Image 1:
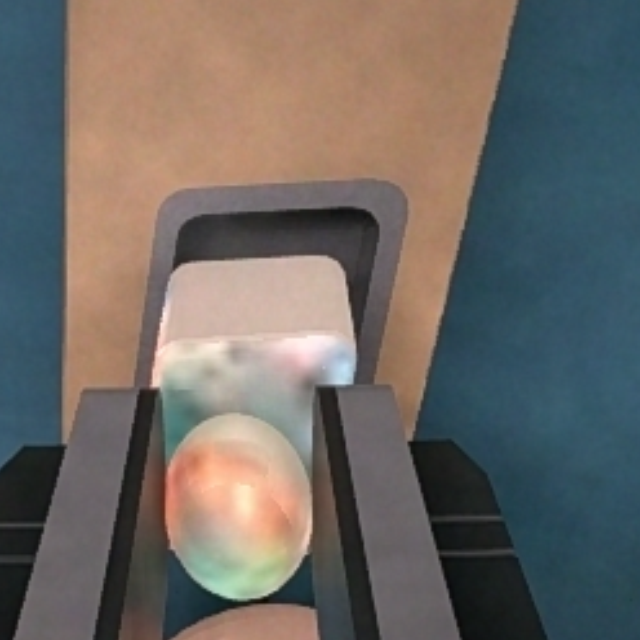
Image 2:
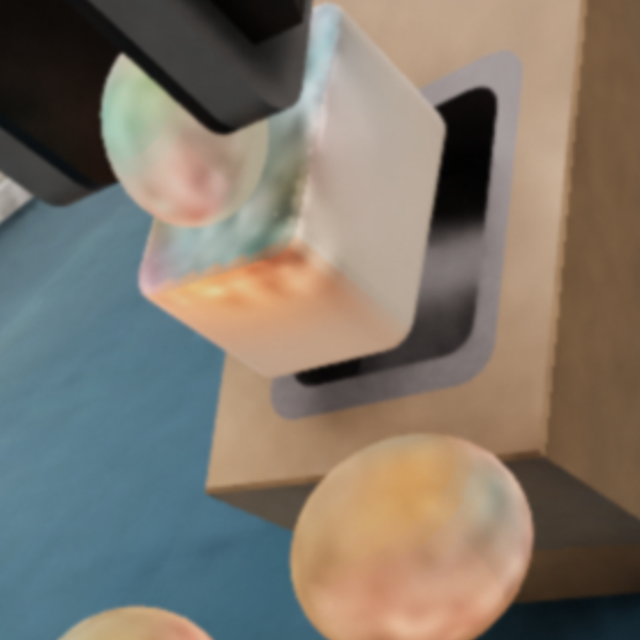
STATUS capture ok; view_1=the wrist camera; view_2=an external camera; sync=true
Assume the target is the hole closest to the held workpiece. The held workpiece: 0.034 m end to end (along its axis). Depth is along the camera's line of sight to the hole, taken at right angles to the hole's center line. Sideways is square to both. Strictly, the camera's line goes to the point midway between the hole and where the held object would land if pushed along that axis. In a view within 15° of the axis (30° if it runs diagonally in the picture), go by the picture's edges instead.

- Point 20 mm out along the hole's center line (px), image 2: (273, 146)
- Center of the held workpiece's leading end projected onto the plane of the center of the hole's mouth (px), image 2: (374, 267)
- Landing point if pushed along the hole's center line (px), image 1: (242, 337)
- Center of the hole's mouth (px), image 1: (260, 319)
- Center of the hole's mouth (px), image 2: (391, 239)
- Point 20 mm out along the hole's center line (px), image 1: (261, 424)
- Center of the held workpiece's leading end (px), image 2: (354, 253)
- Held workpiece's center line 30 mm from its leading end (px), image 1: (236, 518)
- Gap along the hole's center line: 3.5 mm

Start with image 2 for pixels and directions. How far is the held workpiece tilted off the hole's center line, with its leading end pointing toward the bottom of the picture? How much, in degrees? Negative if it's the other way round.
3.0

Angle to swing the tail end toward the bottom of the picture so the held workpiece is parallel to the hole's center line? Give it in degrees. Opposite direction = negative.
3.0
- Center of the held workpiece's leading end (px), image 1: (241, 354)

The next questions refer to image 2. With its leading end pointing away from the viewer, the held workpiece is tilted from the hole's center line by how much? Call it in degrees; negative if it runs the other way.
-3.2

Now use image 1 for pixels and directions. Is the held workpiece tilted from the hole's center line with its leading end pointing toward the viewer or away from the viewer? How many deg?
Away, 4.4 degrees

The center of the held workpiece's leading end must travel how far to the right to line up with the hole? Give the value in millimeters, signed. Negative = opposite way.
2.2

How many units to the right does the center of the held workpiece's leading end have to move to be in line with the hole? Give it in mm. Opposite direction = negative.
2.2
